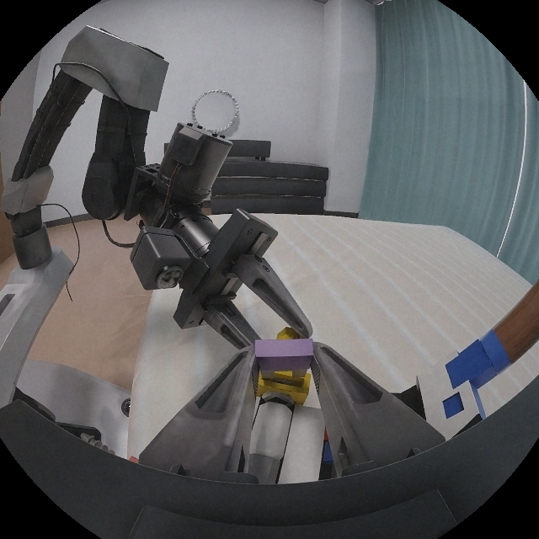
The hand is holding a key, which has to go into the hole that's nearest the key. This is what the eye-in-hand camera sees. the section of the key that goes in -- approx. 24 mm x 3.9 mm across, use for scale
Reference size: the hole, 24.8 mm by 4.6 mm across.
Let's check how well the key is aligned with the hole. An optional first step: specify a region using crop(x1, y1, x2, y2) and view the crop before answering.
crop(200, 290, 320, 410)
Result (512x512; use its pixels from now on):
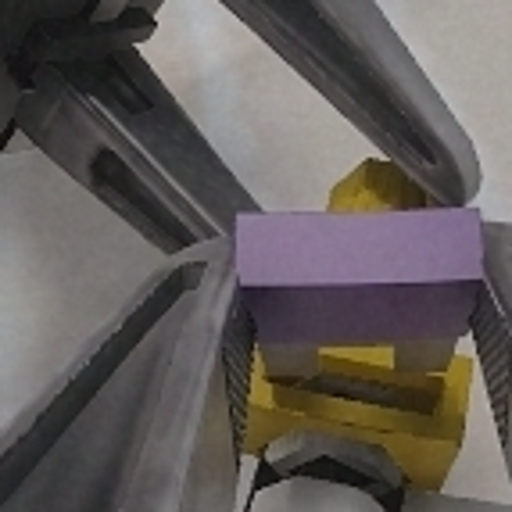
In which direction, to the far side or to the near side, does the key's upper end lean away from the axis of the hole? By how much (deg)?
Near side, 16°
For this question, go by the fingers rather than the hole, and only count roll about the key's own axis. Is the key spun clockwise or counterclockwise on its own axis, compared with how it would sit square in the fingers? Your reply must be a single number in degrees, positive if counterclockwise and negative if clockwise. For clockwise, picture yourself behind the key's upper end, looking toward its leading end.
-2
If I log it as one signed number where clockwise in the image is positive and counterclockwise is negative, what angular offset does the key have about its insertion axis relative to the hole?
-12°
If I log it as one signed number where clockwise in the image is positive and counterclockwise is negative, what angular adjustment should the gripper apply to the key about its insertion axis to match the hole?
12°
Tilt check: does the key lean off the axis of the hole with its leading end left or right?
Right
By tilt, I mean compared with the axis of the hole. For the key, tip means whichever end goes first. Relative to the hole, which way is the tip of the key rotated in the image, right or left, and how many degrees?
Right, 3 degrees
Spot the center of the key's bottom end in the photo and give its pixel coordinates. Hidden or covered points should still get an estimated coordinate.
(356, 368)
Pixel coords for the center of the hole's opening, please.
(355, 380)
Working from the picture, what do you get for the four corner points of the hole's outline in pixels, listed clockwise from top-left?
(273, 343), (446, 378), (440, 416), (261, 379)
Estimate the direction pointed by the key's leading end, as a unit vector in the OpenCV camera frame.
[0.05, 0.69, 0.72]
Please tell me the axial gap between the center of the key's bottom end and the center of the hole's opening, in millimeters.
3.1 mm
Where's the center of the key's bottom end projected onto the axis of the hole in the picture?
(357, 369)
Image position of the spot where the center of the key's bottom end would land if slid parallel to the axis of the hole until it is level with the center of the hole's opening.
(353, 380)
